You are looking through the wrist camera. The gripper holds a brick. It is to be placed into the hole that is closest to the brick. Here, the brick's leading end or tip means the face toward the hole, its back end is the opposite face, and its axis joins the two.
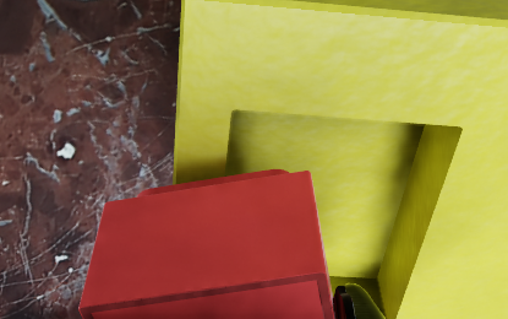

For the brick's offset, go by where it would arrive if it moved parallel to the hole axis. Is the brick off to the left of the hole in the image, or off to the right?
It's off to the left.

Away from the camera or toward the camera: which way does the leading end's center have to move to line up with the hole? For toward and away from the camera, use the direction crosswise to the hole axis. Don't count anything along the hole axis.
toward

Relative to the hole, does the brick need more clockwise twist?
Yes.

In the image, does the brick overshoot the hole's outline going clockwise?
No.

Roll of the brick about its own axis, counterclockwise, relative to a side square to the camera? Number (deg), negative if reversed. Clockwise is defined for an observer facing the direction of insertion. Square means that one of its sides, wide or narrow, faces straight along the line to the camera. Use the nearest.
11

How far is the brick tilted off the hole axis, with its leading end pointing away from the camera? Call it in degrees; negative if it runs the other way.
-1
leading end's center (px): (236,265)
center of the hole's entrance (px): (321,238)
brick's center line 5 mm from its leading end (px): (236,288)
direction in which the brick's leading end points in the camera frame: [-0.03, -0.54, 0.84]
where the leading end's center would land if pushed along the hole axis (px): (236,256)
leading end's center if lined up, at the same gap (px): (323,247)
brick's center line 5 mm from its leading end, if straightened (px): (236,288)
